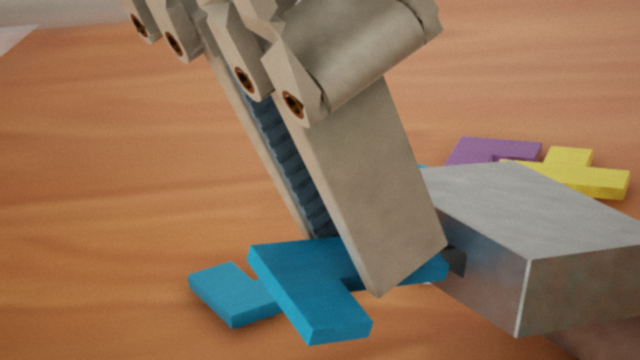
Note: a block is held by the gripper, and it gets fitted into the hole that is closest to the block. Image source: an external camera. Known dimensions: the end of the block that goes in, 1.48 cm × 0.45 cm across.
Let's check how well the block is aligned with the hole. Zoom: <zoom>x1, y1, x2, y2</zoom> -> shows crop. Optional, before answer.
<zoom>270, 70, 560, 360</zoom>
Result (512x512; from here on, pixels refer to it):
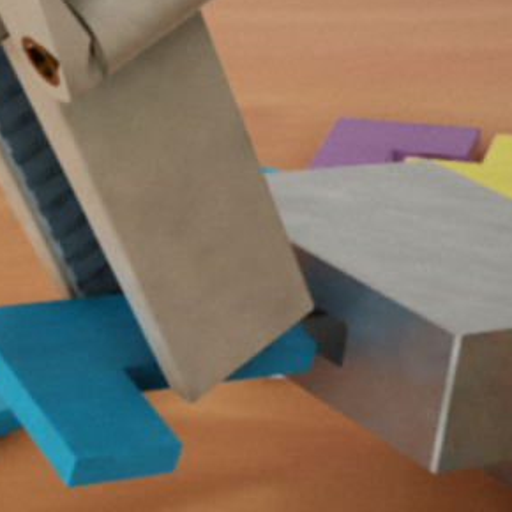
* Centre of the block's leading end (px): [283, 325]
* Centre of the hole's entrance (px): [307, 324]
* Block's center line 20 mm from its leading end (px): [156, 339]
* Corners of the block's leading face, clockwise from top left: [259, 279], [318, 344], [308, 372], [249, 306]
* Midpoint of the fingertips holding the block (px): [183, 298]
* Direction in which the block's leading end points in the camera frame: [0.85, -0.06, 0.52]
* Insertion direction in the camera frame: [0.84, -0.07, 0.54]
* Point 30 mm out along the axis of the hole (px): [120, 348]
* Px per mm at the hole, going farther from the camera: 4.6
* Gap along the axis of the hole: 4 mm
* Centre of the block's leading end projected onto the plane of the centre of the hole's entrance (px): [306, 322]
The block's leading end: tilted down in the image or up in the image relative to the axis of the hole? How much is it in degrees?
0.9 deg down
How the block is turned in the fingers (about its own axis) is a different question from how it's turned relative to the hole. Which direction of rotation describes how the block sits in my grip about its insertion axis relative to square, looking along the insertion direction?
Clockwise
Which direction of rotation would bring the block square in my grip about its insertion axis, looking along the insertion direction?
Counterclockwise
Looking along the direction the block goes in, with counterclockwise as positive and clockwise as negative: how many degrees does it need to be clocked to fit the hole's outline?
13.9°
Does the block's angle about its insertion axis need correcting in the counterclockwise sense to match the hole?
Yes.
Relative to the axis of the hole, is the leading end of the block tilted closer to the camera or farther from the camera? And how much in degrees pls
1.4 deg closer
